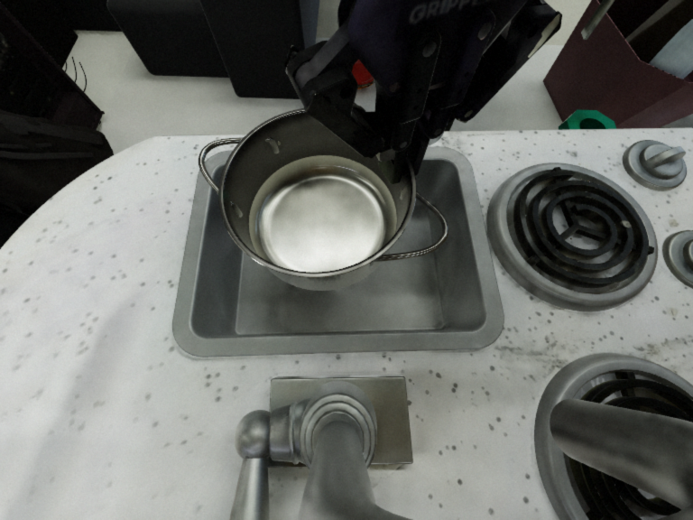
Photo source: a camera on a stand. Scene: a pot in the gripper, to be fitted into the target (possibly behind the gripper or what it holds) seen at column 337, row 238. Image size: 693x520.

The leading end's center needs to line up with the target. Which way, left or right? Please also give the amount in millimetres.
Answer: Right, 10 mm

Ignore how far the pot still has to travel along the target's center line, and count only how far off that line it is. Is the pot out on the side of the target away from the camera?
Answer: Yes

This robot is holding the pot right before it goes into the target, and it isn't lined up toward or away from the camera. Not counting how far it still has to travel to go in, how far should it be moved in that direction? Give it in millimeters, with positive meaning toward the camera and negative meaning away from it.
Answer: +12 mm

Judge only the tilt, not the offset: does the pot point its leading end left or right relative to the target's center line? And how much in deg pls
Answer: 0°

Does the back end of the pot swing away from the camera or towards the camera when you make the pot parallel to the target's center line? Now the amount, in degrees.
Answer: 0°

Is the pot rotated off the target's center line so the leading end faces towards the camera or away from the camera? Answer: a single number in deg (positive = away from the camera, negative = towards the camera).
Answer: 0

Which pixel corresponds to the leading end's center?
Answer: (324, 225)

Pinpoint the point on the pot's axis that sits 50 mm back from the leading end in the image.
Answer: (320, 192)

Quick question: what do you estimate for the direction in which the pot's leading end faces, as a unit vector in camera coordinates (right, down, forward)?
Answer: [0.00, 0.34, 0.94]

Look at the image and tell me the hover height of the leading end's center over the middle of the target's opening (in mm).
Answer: 3 mm

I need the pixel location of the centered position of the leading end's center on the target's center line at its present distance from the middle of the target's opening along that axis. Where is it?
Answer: (337, 236)

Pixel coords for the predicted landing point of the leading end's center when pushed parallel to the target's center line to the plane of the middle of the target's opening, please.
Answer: (325, 226)

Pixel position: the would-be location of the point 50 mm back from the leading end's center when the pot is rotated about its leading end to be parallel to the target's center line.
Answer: (320, 191)

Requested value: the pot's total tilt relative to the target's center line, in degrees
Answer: 1°
